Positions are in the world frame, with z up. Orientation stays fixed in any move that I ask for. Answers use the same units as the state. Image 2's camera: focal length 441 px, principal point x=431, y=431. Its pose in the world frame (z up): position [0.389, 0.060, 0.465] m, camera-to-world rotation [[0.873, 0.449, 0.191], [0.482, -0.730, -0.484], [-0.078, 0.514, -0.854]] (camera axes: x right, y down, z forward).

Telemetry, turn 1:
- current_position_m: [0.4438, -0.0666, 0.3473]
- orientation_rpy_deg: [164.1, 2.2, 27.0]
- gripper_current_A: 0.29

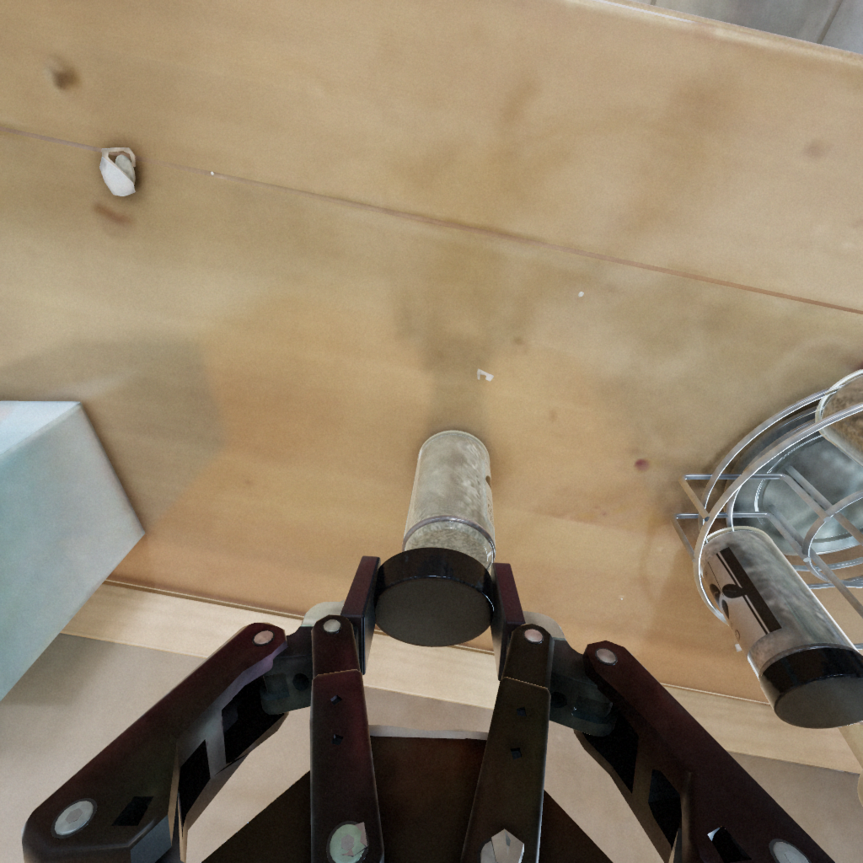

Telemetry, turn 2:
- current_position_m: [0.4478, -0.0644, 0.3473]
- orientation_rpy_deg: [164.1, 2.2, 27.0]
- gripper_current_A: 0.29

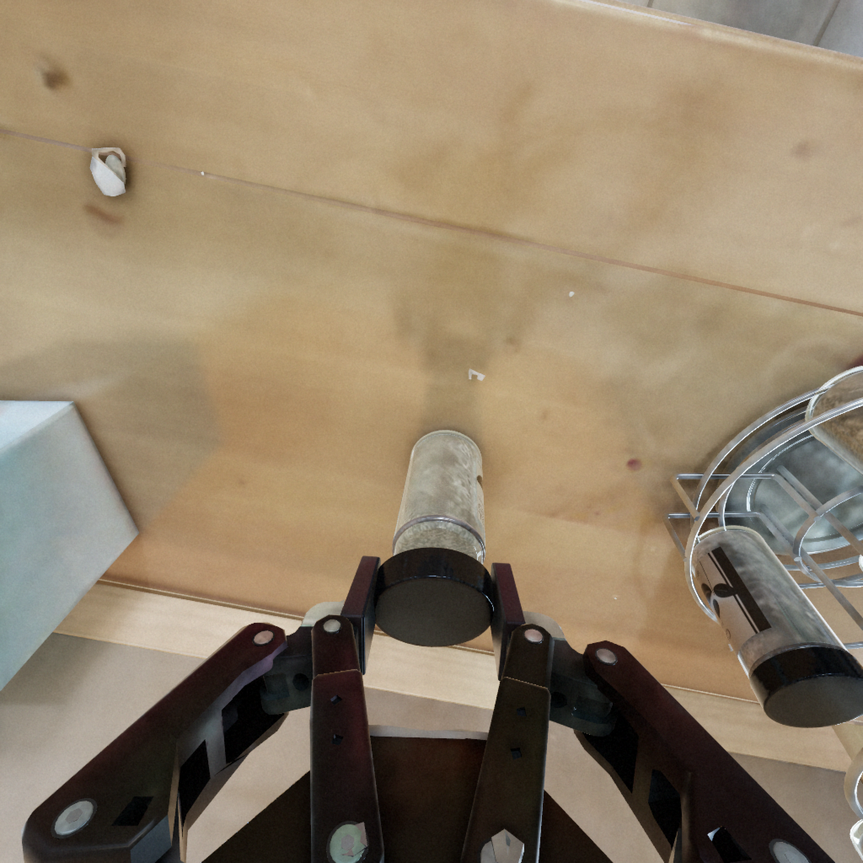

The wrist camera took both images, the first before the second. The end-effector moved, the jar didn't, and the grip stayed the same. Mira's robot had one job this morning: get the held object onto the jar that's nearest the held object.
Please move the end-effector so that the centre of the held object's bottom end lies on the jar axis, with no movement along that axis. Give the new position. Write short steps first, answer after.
Now at [0.4478, -0.0644, 0.3473]
Move by [0.0078, -0.0139, 0.0000]
x: 0.4478 + 0.0078 = 0.4556
y: -0.0644 - 0.0139 = -0.0783
z: 0.3473 + 0.0000 = 0.3473
=> [0.4556, -0.0783, 0.3473]
